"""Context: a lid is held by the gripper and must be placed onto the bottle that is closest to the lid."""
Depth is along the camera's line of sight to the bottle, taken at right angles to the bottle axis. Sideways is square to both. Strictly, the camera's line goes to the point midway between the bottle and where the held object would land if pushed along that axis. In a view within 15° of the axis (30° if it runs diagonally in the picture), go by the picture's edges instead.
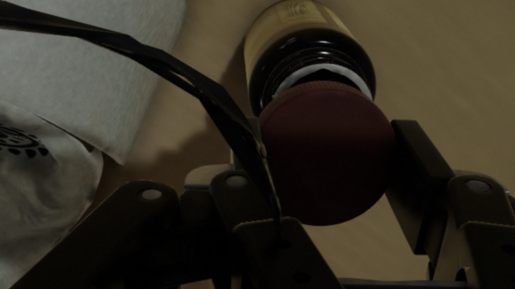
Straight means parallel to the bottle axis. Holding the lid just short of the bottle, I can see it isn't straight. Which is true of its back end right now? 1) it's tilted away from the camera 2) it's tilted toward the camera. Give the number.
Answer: 2
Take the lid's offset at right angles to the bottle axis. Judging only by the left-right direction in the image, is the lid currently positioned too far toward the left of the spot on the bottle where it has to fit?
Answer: Yes
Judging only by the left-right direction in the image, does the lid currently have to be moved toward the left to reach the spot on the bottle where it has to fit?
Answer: No
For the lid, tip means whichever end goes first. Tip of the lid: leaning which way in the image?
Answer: Left
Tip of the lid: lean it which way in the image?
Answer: Right
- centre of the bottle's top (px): (321, 114)
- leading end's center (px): (318, 149)
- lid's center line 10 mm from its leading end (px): (324, 160)
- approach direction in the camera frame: [0.03, -0.46, 0.89]
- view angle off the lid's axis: 21°
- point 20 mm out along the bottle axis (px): (330, 137)
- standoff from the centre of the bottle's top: 28.1 mm
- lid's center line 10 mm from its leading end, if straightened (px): (323, 164)
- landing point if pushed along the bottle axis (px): (306, 114)
